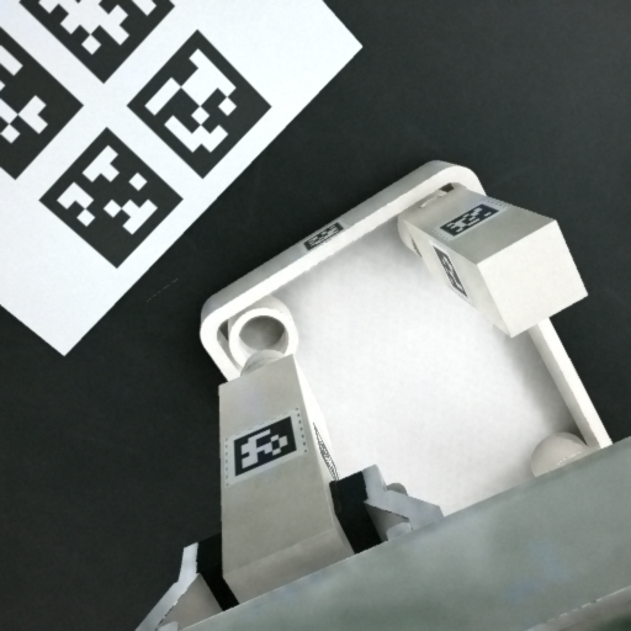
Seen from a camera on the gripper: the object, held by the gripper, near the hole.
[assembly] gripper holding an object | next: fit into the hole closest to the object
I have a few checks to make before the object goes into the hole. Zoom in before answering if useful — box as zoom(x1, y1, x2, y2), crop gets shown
zoom(120, 240, 350, 470)
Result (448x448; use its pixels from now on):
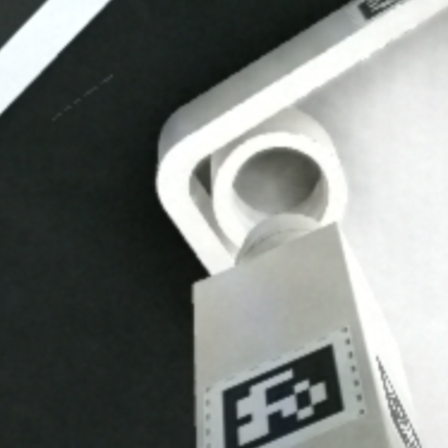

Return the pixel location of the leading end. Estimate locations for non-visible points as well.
x=287, y=254

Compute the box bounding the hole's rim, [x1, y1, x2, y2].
[229, 147, 328, 242]

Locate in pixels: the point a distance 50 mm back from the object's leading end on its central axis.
x=307, y=380

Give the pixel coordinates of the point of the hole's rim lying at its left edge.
x=230, y=205

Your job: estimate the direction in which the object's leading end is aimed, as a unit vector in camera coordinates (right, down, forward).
[-0.13, -0.38, 0.92]

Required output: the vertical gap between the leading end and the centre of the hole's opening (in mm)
47.0 mm

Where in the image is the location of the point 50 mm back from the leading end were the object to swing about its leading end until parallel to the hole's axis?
x=306, y=355

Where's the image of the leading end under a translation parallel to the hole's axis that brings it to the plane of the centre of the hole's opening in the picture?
x=274, y=185

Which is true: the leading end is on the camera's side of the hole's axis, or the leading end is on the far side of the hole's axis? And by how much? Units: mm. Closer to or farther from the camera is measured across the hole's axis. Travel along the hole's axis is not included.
camera's side, 2.7 mm

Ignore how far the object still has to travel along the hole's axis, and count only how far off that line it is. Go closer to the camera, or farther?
Farther.

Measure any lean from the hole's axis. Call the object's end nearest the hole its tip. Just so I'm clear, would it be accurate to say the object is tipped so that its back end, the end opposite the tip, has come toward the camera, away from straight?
No
